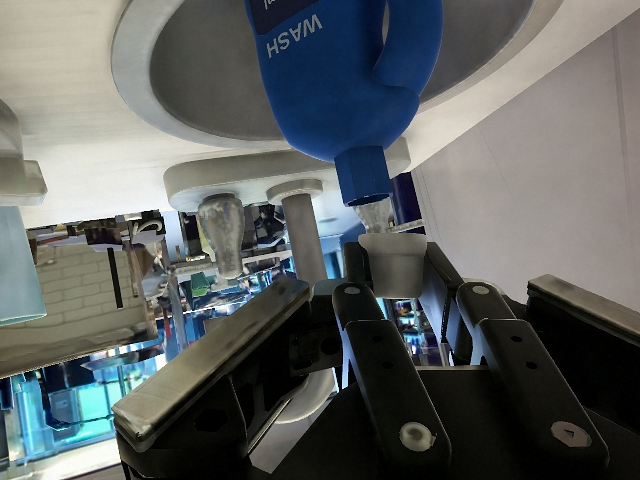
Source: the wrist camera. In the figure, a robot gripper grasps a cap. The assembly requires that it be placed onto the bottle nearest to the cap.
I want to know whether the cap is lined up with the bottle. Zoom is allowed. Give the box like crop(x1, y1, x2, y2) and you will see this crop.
crop(310, 130, 510, 330)
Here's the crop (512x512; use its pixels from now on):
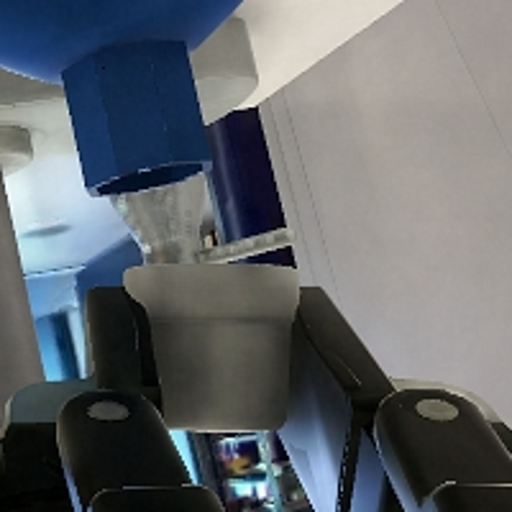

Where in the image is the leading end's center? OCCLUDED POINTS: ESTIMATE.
(210, 270)

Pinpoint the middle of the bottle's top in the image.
(150, 180)

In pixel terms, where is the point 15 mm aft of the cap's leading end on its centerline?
(210, 372)

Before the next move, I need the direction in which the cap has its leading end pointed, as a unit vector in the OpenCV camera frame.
[0.01, -1.00, 0.07]

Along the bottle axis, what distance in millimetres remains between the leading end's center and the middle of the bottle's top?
15.2 mm

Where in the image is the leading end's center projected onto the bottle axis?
(173, 278)

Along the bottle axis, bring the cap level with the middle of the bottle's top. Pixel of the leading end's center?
(187, 170)

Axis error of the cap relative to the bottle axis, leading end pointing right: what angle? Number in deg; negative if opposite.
+13.1

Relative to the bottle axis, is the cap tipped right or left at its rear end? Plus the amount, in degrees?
13.1° left

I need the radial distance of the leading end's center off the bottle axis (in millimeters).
5.6
